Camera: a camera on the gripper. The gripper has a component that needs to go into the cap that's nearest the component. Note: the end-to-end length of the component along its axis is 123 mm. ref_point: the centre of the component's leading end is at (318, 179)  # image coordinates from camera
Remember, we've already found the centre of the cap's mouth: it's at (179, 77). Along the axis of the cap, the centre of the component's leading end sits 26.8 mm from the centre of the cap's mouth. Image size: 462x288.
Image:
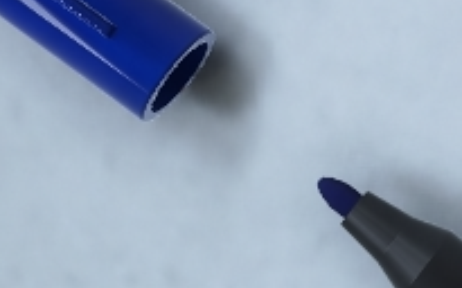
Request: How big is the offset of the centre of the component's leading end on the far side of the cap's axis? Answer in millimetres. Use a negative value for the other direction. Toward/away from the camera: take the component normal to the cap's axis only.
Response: -3.5
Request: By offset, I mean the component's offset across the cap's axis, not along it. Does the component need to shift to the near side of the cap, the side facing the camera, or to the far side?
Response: far
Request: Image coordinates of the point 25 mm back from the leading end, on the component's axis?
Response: (445, 278)
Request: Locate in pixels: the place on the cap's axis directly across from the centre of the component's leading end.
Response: (319, 179)
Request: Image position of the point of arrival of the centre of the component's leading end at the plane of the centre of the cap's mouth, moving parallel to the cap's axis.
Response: (175, 75)
